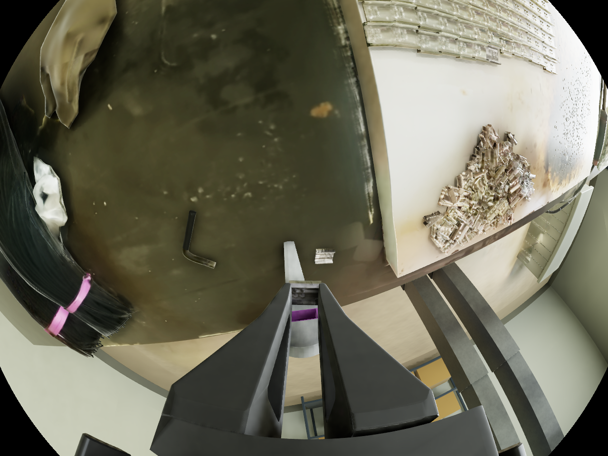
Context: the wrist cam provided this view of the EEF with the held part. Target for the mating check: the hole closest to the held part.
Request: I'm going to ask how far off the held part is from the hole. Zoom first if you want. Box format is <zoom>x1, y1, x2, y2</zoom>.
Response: <zoom>250, 260, 350, 360</zoom>
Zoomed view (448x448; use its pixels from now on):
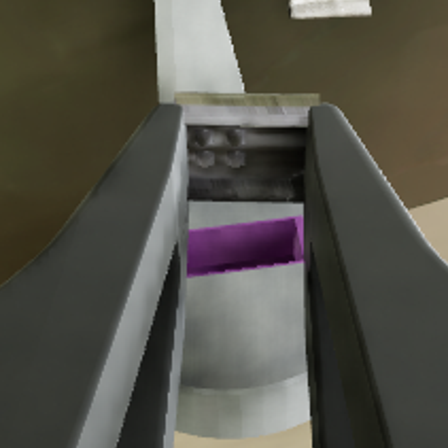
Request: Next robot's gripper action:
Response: Tilt the held part's rear end 6.2° toward the viewer, pivoting on its leading end. Roll it 10.3° anticlockwise, as seen from its rear end. Shift the held part 2.5 mm to the left and 0.9 mm away from the viewer. Then slide it straight in.
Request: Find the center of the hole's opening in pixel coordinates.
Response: [227, 248]
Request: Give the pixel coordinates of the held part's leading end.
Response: [246, 193]
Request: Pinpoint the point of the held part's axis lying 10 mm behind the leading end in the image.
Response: [246, 128]
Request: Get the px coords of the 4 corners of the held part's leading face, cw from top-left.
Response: [180, 179], [314, 182], [315, 207], [177, 204]
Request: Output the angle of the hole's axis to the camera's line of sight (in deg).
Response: 35.2°
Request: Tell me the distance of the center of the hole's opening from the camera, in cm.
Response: 12.7 cm
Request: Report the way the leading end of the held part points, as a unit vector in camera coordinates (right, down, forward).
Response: [0.01, 0.89, 0.45]
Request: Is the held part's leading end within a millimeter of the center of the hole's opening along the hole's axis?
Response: No
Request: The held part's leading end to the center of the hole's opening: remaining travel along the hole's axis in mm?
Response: 11.9 mm
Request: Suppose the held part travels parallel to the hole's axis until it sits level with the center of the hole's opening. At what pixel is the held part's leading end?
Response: [248, 253]
